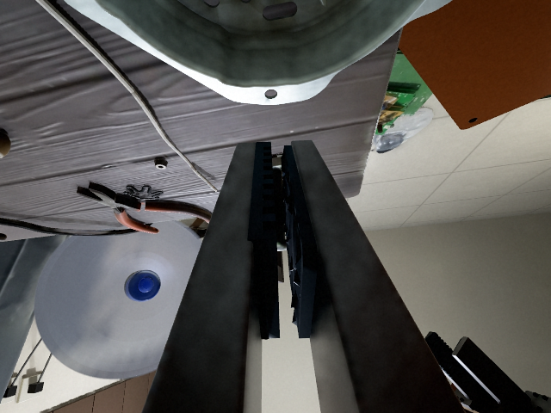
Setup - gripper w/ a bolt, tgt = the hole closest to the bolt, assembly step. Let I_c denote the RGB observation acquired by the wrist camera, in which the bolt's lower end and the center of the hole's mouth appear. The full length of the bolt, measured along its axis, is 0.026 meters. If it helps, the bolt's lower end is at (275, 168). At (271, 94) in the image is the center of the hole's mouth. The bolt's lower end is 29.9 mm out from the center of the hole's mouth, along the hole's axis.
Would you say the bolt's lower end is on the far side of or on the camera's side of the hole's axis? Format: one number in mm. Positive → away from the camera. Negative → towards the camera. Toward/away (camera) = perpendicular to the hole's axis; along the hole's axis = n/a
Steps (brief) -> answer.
Leading end at (275, 168), hole at (271, 94)
Gap along the axis ≈ 29.9 mm
Pushed straight in, it lands at (270, 94)
Its miss has a component of 0.2 px towards the camera
Scale that way ≈ 2.07 px/mm
Offset = 0.2 / 2.07 = 0.1 mm
Final answer: -0.1
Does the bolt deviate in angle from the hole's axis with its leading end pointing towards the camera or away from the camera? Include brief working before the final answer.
If it were straight, the bolt would be seen about 62° from end-on
It's seen about 67° from end-on
Its back end leans 67 - 62 = 5° away from the camera, so its leading end points towards the camera
Final answer: Towards
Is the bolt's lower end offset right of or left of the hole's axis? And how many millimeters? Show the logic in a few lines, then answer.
Leading end at (275, 168), hole at (271, 94)
Gap along the axis ≈ 29.9 mm
Pushed straight in, it lands at (270, 94)
Its miss has a component of 0.9 px left
Scale that way ≈ 2.79 px/mm
Offset = 0.9 / 2.79 = 0.3 mm
Final answer: Left, 0.3 mm
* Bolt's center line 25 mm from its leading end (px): (278, 246)
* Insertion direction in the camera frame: [-0.06, -0.94, 0.34]
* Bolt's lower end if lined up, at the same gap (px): (276, 168)
